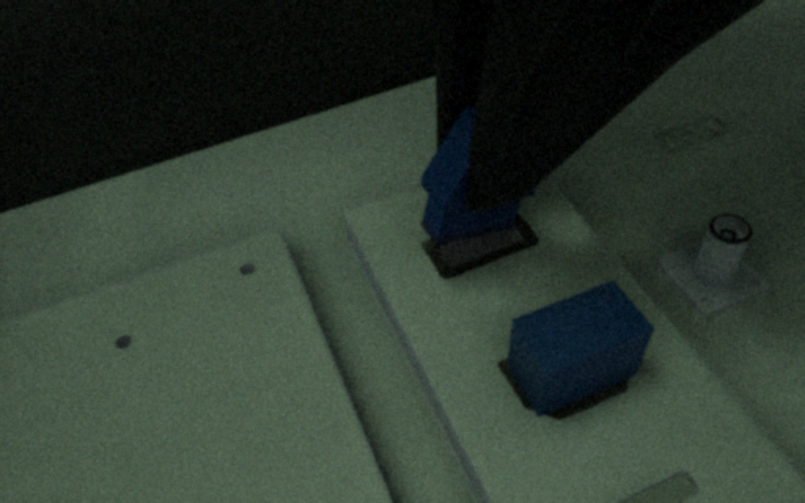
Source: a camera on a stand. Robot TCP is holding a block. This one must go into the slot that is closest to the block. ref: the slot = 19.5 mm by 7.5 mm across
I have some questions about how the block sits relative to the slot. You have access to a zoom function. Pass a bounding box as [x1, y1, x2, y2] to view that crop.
[350, 190, 540, 380]
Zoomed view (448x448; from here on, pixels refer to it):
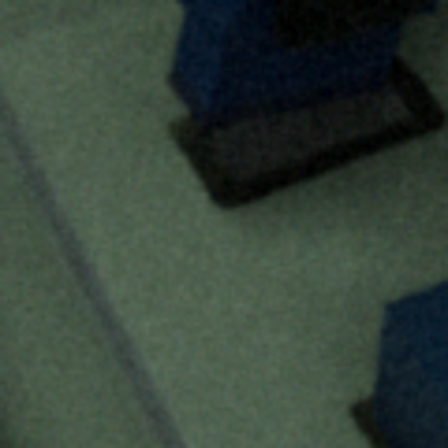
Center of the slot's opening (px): [308, 123]
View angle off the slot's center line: 41°
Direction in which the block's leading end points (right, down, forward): [-0.16, 0.75, 0.65]
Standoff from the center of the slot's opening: 13 mm
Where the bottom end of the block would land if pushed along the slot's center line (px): [277, 182]

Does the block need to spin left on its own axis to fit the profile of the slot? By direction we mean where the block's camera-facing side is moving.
Yes

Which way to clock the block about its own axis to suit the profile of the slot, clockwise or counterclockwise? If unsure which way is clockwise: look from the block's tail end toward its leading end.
Clockwise

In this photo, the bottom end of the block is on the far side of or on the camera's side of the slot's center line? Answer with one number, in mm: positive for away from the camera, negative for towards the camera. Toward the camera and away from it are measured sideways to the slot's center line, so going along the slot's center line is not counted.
-7

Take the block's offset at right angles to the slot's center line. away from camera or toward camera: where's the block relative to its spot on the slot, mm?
toward camera, 7 mm

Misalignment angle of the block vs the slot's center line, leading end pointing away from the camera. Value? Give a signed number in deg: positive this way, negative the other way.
-9

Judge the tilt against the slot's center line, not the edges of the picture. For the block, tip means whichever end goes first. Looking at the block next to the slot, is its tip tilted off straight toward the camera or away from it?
Its tip is tilted off toward the camera.

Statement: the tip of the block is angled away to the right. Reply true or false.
false

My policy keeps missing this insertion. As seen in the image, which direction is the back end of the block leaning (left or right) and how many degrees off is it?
Right, 13 degrees
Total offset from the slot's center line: 8 mm
